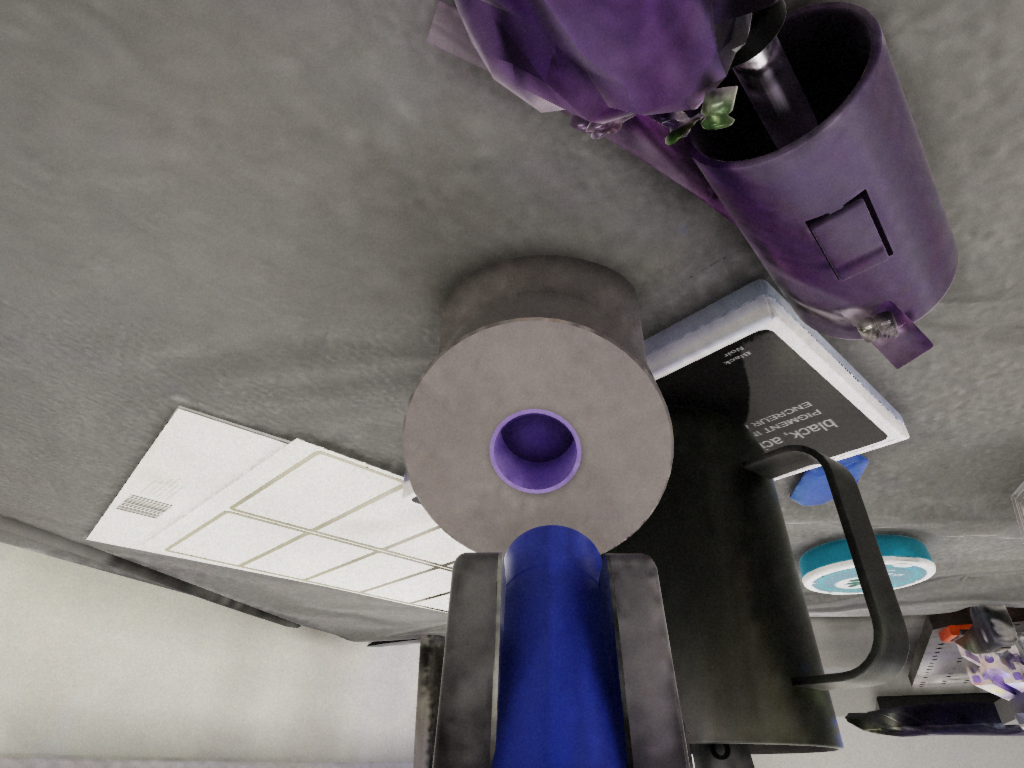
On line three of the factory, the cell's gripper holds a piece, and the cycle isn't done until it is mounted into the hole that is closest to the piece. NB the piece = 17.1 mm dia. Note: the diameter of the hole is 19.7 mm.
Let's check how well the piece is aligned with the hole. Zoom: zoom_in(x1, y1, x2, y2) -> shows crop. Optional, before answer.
zoom_in(310, 248, 830, 768)
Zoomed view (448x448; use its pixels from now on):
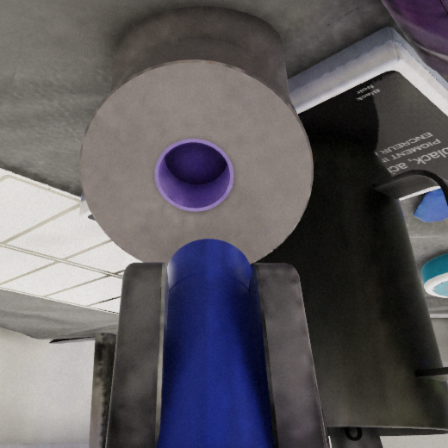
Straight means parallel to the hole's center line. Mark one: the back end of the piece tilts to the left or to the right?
right
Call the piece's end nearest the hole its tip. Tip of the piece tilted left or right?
Left
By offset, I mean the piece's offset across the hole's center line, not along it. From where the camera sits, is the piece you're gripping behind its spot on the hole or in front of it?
Behind
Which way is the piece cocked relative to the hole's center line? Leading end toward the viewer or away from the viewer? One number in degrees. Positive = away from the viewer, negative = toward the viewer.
0
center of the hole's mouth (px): x=193, y=175
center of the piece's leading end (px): x=209, y=275
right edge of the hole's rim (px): x=229, y=178
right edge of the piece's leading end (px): x=252, y=278
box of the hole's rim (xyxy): [158, 142, 229, 208]
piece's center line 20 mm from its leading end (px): x=210, y=349
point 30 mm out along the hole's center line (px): x=187, y=232
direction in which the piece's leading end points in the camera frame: [0.06, -0.30, 0.95]
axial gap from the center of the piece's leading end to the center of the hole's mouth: 40.4 mm
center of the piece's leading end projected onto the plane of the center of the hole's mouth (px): x=211, y=187
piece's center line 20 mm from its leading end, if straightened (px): x=206, y=349
